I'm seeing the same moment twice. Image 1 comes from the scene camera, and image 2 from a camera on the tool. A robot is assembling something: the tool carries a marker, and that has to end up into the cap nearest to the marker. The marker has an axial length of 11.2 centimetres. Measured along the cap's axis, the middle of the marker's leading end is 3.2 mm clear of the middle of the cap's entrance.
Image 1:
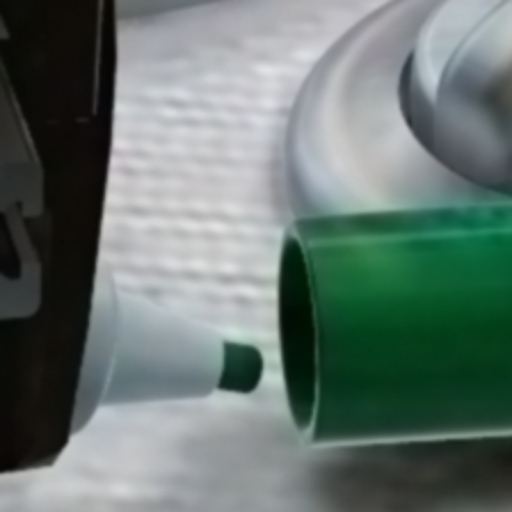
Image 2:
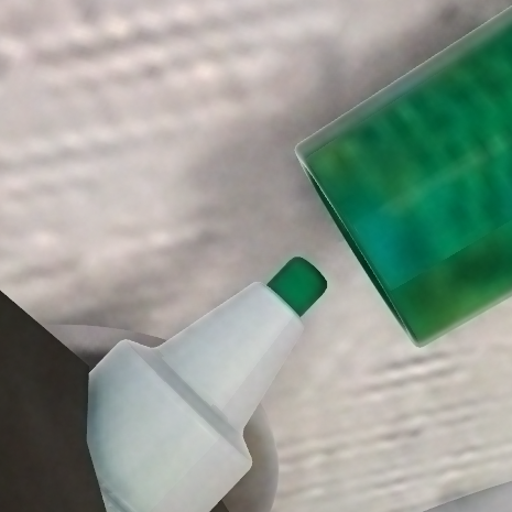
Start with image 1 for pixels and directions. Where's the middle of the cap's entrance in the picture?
[297, 333]
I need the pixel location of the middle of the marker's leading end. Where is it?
[256, 370]
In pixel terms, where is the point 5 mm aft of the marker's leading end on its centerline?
[193, 361]
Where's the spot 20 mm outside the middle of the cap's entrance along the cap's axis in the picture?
[26, 351]
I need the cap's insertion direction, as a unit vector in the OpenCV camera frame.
[0.98, -0.07, 0.21]
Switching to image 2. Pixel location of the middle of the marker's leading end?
[314, 268]
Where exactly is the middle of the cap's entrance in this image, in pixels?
[354, 248]
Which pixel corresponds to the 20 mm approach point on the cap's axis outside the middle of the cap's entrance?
[124, 389]
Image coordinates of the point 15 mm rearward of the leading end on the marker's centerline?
[176, 412]
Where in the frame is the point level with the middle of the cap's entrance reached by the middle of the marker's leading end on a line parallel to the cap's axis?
[351, 246]
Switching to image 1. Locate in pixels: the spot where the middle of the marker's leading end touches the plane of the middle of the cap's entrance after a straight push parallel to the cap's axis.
[300, 367]
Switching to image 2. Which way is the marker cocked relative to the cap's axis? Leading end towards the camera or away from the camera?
Away
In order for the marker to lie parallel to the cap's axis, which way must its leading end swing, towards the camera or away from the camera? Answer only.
Towards
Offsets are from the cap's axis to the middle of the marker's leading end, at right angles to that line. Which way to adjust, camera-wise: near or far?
Near.
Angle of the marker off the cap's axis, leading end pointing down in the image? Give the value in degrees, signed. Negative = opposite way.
-15
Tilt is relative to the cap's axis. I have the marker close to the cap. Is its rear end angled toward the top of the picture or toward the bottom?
Bottom
